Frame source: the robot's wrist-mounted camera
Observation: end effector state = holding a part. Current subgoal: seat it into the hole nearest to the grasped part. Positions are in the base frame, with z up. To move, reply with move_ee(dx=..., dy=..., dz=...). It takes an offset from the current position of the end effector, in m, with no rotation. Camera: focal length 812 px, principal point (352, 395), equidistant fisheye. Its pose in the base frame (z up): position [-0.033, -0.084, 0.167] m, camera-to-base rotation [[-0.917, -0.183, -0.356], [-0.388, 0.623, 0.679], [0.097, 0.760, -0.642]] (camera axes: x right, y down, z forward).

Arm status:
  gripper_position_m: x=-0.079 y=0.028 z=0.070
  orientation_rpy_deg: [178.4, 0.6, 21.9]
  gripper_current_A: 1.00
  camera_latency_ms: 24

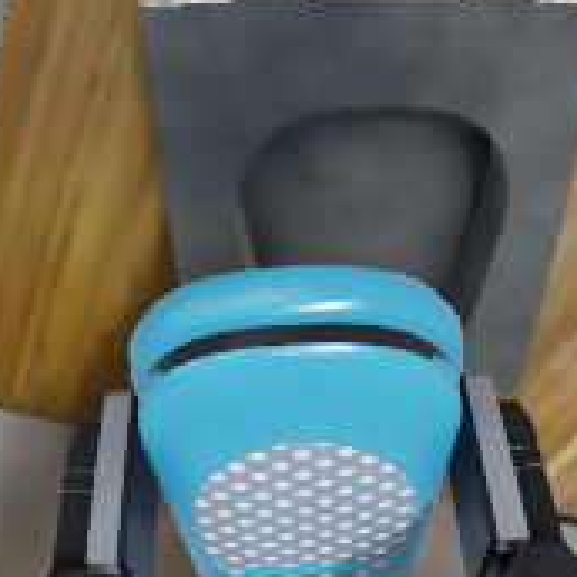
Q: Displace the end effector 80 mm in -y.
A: move_ee(dx=0.000, dy=-0.080, dz=0.000)

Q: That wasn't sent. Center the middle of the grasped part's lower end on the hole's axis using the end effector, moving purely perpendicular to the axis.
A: move_ee(dx=-0.017, dy=-0.007, dz=0.000)
